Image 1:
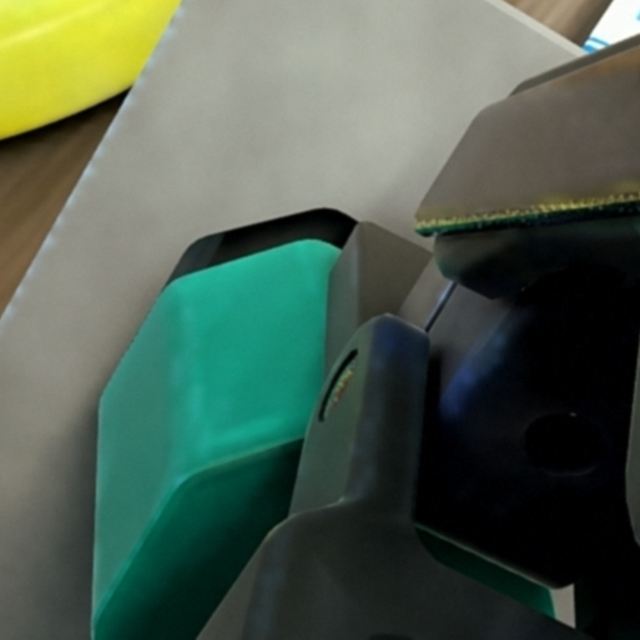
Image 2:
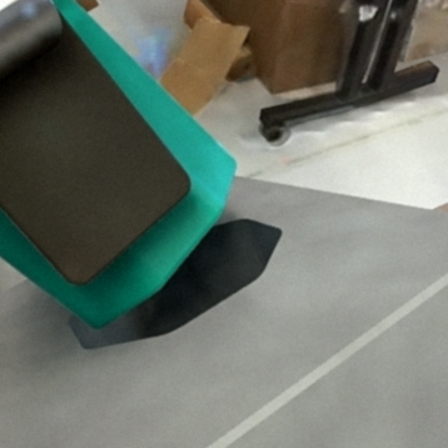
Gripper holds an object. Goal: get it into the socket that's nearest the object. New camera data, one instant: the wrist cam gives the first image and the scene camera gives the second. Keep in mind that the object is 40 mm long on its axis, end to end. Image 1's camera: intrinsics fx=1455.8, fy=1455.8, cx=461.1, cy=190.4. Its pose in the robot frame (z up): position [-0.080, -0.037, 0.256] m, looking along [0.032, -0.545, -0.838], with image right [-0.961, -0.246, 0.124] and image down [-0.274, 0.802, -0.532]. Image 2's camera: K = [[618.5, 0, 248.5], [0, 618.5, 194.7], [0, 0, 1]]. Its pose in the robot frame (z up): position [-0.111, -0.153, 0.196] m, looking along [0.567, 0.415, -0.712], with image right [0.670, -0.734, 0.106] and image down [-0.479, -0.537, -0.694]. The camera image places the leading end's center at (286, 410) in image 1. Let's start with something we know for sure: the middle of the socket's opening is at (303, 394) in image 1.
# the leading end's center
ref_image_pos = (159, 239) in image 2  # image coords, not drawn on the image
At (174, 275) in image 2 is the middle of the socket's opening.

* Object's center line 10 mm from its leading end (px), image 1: (297, 457)
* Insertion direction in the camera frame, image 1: [0.06, -0.10, 0.99]
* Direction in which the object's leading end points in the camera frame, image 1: [-0.22, -0.34, 0.92]
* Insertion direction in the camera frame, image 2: [0.39, 0.88, 0.28]
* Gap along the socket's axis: 7.4 mm
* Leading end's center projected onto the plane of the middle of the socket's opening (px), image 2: (176, 274)
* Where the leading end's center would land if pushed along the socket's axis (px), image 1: (298, 393)

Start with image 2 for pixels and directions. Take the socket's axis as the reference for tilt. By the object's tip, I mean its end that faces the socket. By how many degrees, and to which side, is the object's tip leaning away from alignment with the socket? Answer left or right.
22 degrees, right

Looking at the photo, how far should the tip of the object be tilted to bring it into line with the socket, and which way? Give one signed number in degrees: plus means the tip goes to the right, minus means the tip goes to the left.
-22°

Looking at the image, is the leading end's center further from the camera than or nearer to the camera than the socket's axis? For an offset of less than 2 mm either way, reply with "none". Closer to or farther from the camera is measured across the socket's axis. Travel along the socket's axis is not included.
none

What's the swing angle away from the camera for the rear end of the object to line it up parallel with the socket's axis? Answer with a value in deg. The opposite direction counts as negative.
0
